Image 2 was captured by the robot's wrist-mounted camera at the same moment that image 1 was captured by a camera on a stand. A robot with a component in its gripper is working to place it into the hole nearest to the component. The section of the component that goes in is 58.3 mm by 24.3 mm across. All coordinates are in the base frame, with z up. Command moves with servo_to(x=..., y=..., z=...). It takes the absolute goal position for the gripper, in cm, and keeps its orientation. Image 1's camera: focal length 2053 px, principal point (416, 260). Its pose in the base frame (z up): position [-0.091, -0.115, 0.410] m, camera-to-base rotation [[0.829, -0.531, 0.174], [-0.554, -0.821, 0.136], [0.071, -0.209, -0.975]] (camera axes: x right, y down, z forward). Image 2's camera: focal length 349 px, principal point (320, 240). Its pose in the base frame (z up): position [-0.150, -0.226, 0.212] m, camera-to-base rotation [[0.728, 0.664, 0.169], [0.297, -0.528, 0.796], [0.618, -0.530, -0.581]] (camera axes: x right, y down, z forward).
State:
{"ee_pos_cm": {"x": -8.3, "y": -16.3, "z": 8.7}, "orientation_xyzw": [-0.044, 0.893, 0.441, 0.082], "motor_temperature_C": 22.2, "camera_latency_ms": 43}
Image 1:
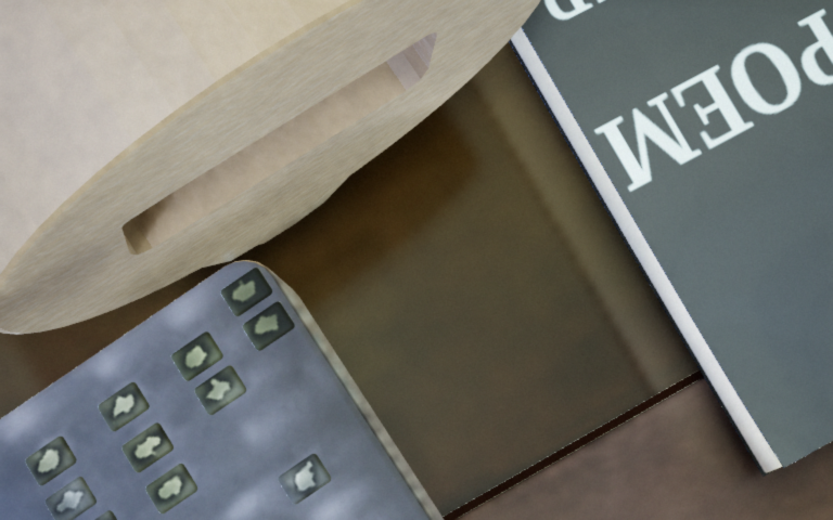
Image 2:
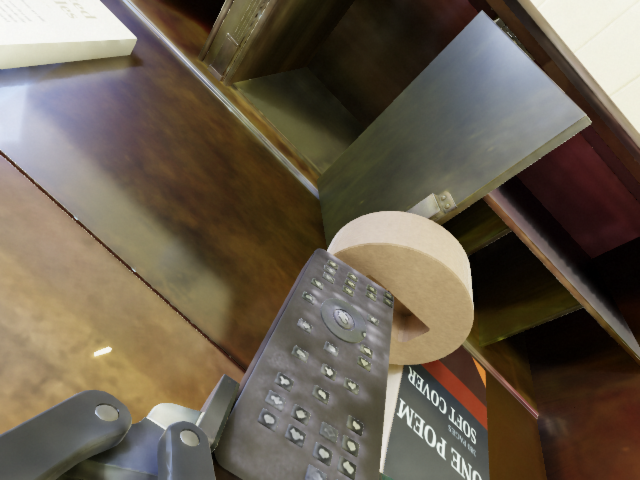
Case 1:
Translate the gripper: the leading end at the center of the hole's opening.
servo_to(x=-4.0, y=-14.5, z=7.7)
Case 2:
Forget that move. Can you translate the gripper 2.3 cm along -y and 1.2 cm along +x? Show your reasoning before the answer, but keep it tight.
Now at {"x": -8.3, "y": -16.3, "z": 8.7}
Move by {"x": 1.2, "y": -2.3, "z": 0.0}
x: -8.3 + 1.2 = -7.1
y: -16.3 - 2.3 = -18.6
z: 8.7 + 0.0 = 8.7
=> servo_to(x=-7.1, y=-18.6, z=8.7)
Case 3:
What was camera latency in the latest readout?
43 ms
